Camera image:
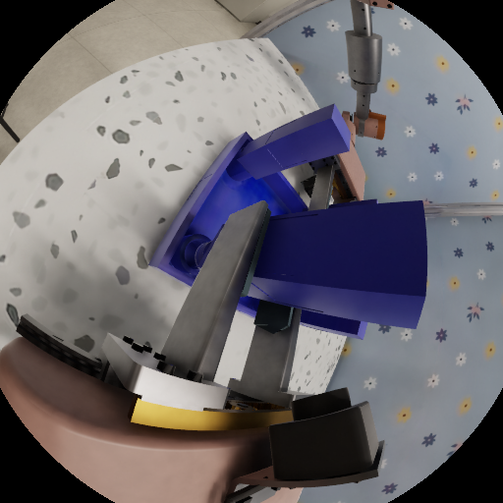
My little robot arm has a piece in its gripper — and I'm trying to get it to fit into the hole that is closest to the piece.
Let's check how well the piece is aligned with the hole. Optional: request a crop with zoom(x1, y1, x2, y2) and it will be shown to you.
zoom(160, 160, 320, 320)
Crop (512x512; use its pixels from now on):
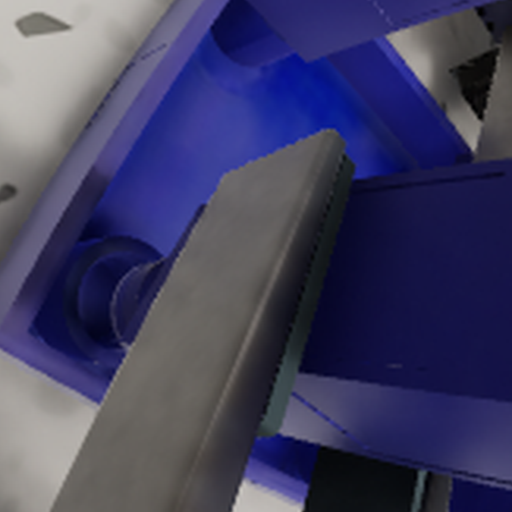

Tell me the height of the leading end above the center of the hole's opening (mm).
18.2 mm

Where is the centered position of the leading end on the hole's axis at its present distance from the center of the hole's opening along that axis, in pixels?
[160, 302]

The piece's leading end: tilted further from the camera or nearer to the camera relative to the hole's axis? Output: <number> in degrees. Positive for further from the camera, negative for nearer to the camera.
0

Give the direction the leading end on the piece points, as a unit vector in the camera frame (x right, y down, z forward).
[-0.67, -0.01, 0.74]

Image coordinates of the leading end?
[150, 310]

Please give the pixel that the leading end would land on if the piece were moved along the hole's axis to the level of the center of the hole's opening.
[114, 308]

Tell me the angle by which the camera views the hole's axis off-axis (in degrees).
27°

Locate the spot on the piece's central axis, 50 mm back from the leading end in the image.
[306, 321]

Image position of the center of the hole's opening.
[123, 301]

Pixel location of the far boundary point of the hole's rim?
[166, 303]

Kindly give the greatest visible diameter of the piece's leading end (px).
93 px

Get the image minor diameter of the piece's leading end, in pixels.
80 px

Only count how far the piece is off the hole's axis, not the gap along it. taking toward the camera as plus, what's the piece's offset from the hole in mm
+2.6 mm

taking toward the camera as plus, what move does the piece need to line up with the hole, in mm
-2.6 mm
